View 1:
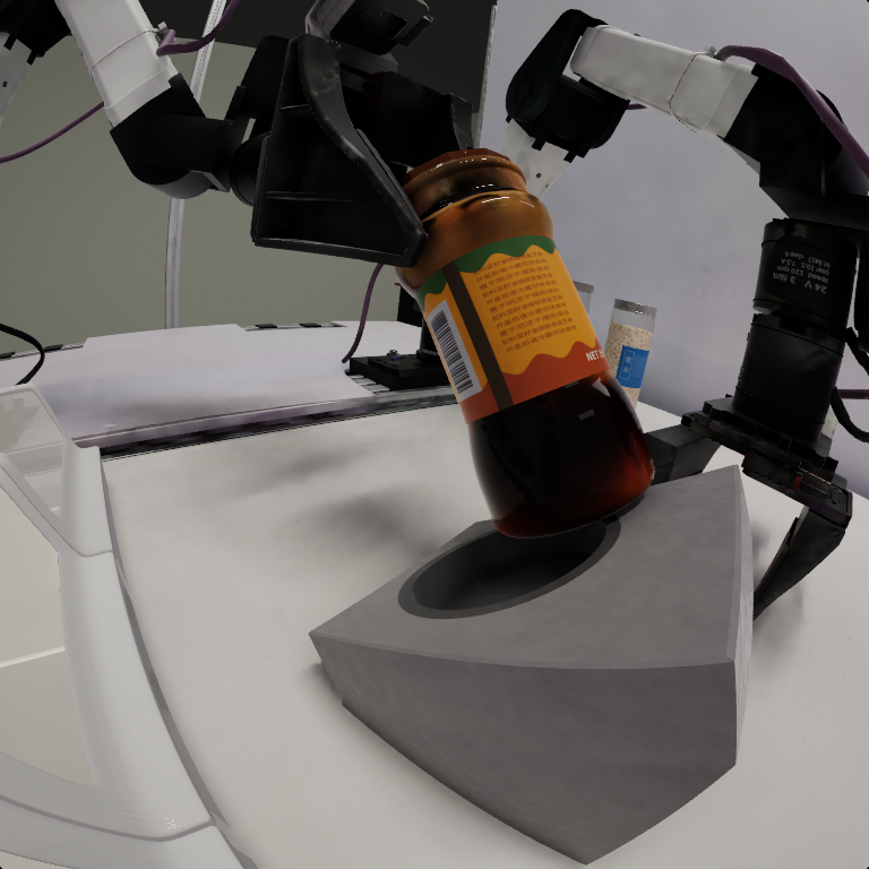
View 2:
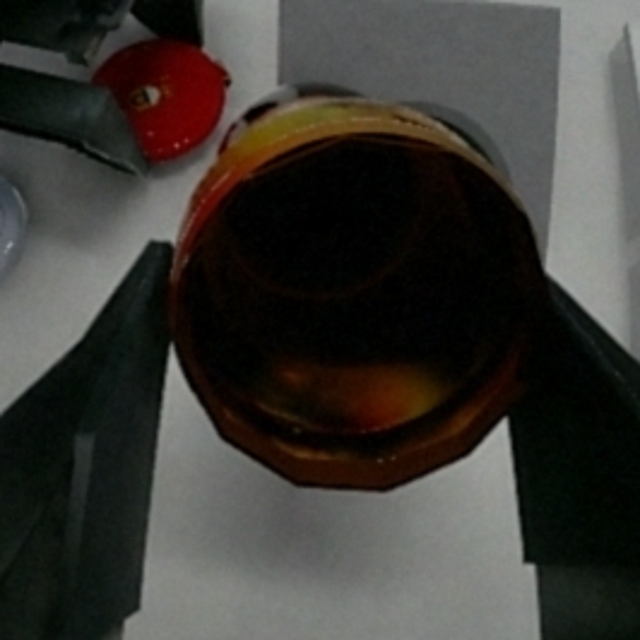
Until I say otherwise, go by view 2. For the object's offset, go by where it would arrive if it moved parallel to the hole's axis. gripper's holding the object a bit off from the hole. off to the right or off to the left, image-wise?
to the left
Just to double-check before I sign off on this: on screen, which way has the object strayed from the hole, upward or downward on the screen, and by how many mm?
Upward, 13.2 mm
